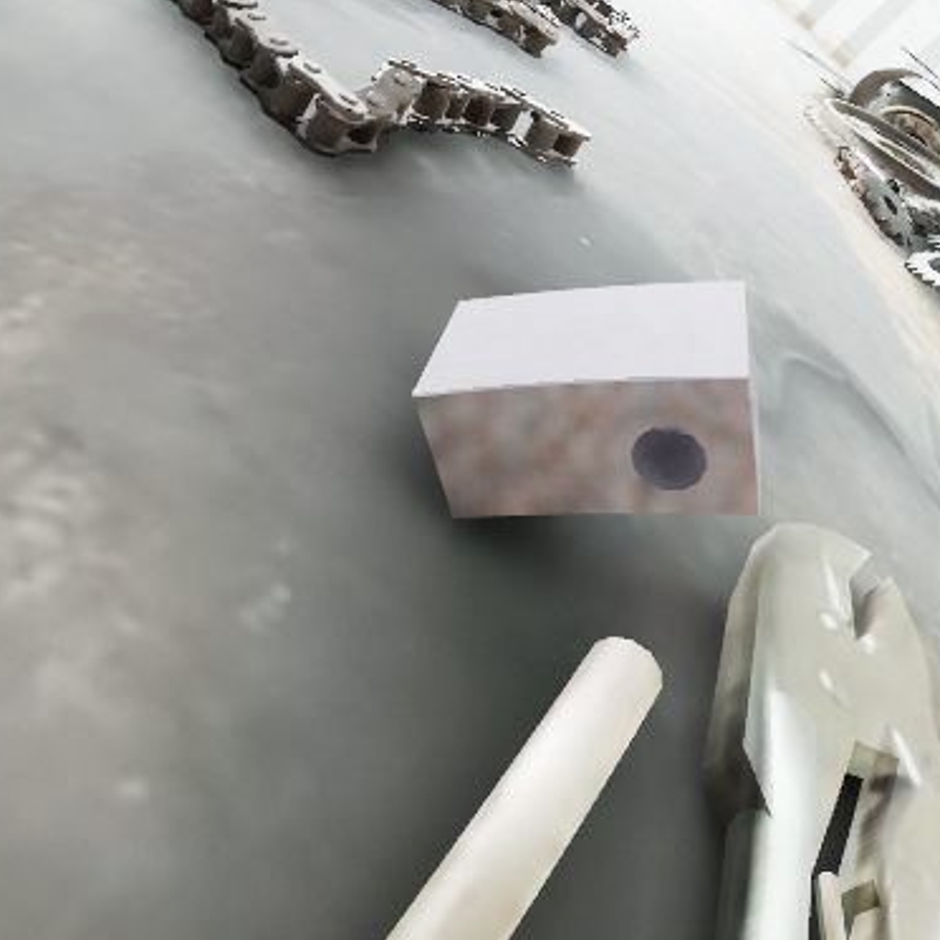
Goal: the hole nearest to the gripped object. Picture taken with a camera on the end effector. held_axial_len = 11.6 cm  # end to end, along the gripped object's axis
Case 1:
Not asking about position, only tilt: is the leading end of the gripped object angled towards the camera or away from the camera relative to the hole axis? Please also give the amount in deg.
Away, 4°
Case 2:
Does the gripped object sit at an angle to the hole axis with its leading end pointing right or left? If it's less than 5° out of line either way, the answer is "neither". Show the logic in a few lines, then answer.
Leading end at (628, 665)
30 mm back along its center line: (525, 824)
If it were straight, that would be at (591, 858)
The difference has a component of 70.6 px left
At about 9.22 px/mm, that's 70.6 / 9.22 = 7.7 mm
Its tail end leans asin(7.7 / 30) = 15° that way, so its leading end points right
=> Right
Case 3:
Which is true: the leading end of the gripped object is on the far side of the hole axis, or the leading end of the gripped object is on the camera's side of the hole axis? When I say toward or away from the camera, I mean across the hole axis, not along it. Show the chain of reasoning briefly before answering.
Leading end at (628, 665), hole at (668, 459)
Gap along the axis ≈ 36.1 mm
Pushed straight in, it lands at (653, 502)
Its miss has a component of 44.9 px away from the camera
Scale that way ≈ 5.49 px/mm
Offset = 44.9 / 5.49 = 8.2 mm
=> Far side
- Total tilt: 15°
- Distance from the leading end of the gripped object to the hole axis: 8.3 mm
